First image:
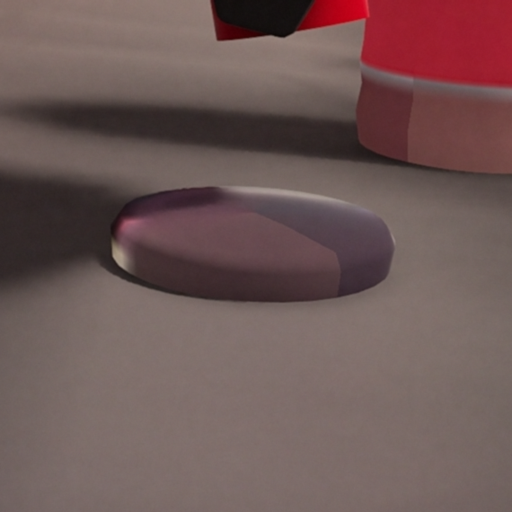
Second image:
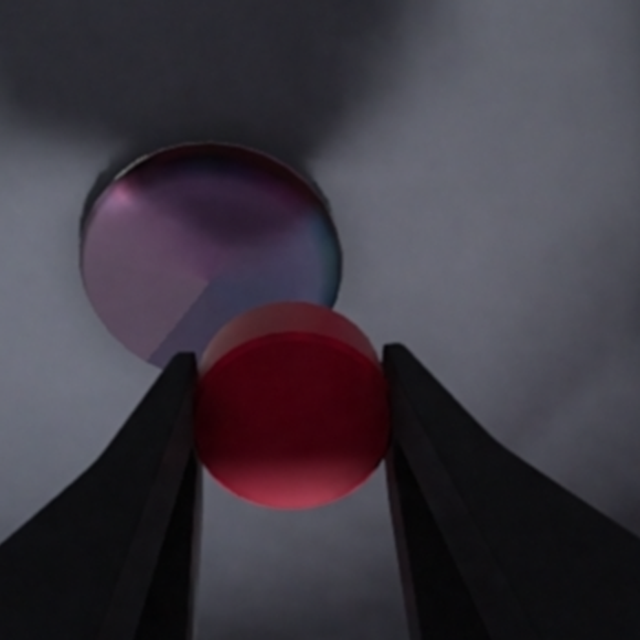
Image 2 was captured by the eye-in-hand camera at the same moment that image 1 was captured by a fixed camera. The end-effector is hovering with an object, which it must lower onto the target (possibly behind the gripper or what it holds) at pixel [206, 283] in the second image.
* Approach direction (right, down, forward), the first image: [-0.07, 0.93, 0.35]
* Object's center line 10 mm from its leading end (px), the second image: (292, 416)
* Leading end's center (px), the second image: (290, 387)
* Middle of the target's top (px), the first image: (254, 213)
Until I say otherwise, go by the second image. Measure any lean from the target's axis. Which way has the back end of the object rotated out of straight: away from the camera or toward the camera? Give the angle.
Toward the camera, 13°
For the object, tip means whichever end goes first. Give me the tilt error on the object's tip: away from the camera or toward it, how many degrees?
Away from the camera, 13°
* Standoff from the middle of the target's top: 33.4 mm
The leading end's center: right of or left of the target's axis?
Right
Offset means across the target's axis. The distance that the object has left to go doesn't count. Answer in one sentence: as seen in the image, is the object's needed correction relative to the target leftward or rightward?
Its needed correction is leftward.
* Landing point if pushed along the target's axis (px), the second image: (284, 283)
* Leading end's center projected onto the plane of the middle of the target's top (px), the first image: (281, 196)
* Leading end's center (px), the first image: (292, 28)
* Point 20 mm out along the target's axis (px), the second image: (198, 340)
